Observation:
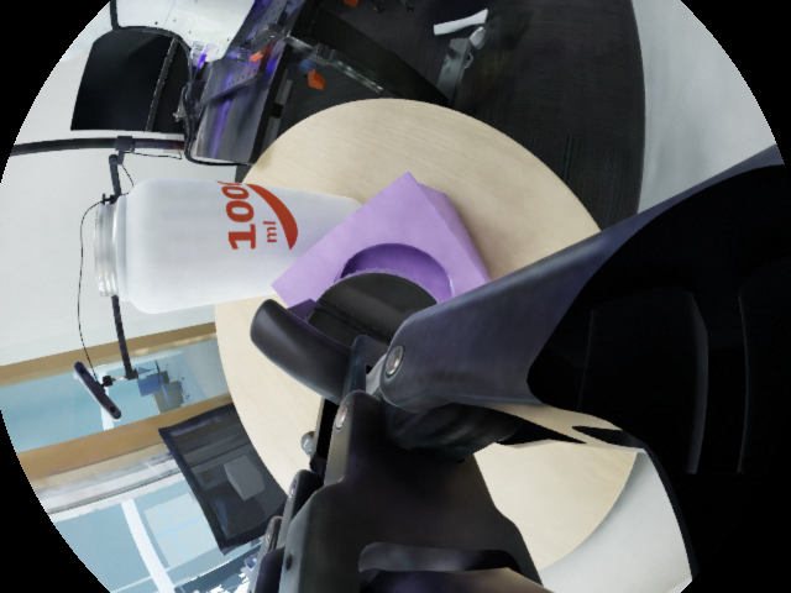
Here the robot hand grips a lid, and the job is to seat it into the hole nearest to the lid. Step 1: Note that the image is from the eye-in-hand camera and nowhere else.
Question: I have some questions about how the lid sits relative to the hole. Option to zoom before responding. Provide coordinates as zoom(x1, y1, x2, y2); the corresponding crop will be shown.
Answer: zoom(250, 220, 480, 450)
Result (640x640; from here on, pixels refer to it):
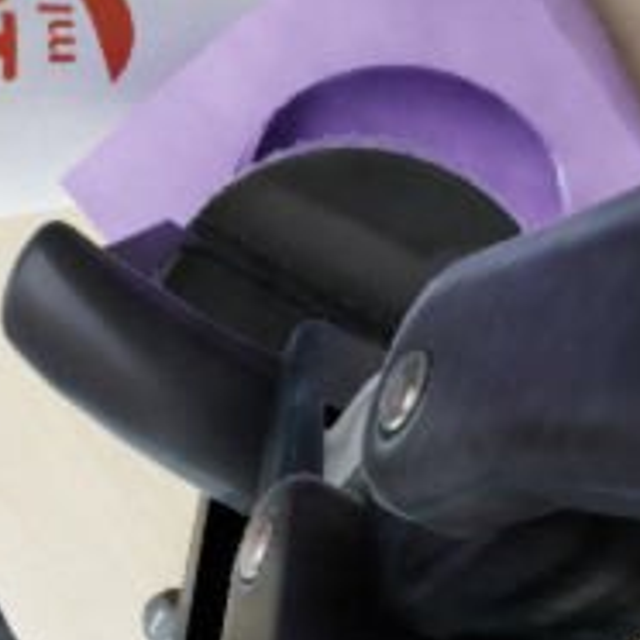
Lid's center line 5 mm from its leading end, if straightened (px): (357, 328)
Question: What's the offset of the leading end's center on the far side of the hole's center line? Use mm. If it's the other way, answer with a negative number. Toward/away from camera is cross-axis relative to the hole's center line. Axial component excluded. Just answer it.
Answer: +10.5
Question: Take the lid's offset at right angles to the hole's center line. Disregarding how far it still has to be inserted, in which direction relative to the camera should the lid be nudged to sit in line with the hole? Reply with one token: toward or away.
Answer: toward
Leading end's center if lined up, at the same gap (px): (392, 269)
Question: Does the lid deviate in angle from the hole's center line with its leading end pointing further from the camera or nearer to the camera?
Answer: Further
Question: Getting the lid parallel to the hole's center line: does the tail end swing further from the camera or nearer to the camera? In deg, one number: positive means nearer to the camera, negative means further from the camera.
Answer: -6
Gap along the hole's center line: 13.6 mm
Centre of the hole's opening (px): (396, 243)
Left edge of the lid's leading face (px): (181, 279)
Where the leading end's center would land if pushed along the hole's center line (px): (367, 287)
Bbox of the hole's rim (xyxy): [224, 64, 574, 396]
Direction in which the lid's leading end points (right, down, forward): [0.00, -0.21, 0.98]
